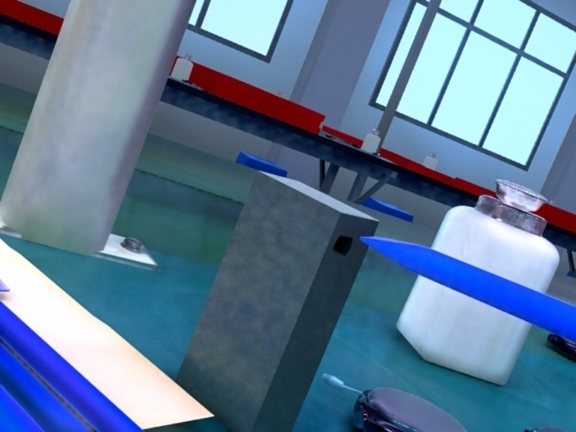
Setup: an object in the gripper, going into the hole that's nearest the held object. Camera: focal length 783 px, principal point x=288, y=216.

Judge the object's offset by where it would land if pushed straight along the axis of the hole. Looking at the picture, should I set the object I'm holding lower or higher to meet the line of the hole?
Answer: lower
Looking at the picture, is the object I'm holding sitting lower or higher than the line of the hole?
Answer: higher
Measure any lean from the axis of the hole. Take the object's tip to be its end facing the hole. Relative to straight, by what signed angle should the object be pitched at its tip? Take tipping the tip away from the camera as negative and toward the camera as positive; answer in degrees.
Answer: +4°
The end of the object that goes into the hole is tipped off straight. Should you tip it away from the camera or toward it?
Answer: toward
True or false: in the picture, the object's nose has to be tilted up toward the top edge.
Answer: True
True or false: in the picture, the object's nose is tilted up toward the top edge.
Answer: False
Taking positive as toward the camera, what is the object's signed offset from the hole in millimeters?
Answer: +3 mm
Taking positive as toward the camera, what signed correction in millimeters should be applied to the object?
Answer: -3 mm
